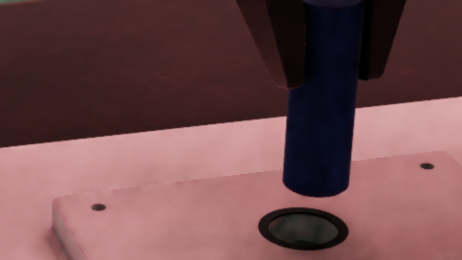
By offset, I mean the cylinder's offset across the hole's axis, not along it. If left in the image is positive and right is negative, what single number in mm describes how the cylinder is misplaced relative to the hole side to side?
-2.2 mm
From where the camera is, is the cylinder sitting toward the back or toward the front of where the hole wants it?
back
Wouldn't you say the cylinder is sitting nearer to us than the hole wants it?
No
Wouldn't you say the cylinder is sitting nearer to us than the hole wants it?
No
